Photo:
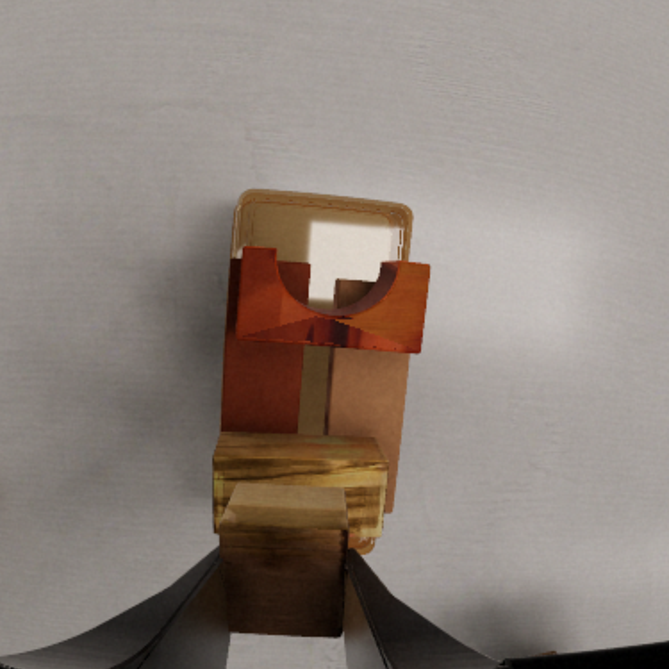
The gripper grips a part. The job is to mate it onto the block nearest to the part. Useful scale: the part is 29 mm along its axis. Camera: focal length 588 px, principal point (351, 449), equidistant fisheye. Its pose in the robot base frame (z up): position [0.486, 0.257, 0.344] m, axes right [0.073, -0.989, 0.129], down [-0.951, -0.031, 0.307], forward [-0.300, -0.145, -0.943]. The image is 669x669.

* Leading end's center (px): (288, 534)
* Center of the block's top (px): (300, 499)
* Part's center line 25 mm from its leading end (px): (283, 576)
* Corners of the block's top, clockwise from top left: (211, 455), (390, 460), (382, 539), (212, 535)
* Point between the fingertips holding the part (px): (284, 543)
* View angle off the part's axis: 24°
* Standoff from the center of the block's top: 38.3 mm
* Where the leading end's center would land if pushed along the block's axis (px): (285, 483)
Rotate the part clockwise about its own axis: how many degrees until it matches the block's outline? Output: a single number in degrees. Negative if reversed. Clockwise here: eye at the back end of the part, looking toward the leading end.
0
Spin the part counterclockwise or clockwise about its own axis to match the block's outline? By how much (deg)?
0°
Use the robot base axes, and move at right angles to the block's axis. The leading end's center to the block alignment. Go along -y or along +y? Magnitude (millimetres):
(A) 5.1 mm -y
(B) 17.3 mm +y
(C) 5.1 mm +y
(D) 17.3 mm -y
A
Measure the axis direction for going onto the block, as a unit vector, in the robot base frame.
[0.00, 0.00, -1.00]
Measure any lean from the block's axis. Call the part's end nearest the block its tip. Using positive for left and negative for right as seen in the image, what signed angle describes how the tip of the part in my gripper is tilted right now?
-5°
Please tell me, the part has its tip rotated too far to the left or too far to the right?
Too far to the right.
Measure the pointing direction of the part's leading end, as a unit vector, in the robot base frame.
[-0.04, -0.09, -1.00]
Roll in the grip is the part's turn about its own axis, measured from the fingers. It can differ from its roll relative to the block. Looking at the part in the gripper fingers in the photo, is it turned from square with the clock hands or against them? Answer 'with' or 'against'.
with
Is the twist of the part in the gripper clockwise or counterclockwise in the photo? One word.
clockwise
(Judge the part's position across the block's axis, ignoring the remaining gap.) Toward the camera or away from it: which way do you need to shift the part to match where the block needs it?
Away
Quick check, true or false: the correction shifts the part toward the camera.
False
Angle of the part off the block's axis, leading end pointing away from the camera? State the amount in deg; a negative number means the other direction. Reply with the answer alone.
3
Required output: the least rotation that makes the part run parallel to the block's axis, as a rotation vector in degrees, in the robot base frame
[5, -2, 0]
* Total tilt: 6°
